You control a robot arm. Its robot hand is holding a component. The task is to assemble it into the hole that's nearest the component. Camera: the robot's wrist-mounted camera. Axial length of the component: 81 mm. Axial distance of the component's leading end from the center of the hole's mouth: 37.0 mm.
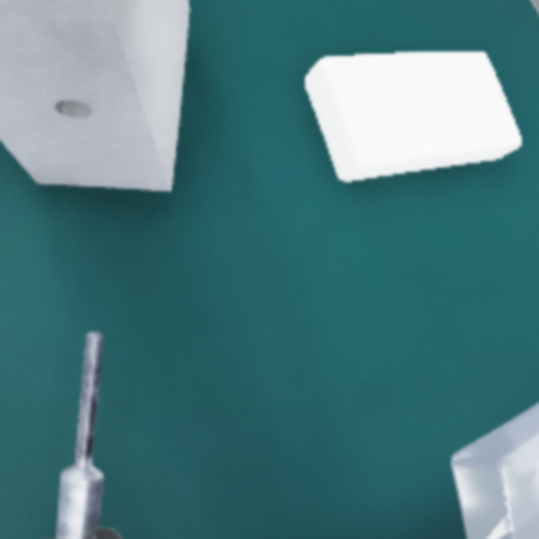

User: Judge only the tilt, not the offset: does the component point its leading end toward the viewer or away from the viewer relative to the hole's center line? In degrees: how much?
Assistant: Toward, 11°
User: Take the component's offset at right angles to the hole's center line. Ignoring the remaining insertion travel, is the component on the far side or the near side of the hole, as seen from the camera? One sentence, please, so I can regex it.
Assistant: It is on the near side.
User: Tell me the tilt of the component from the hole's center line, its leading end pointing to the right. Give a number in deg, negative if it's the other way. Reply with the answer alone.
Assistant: -4
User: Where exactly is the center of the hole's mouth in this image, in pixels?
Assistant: (73, 109)
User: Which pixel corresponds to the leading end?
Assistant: (94, 332)
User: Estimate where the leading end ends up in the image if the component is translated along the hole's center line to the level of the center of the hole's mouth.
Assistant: (131, 79)
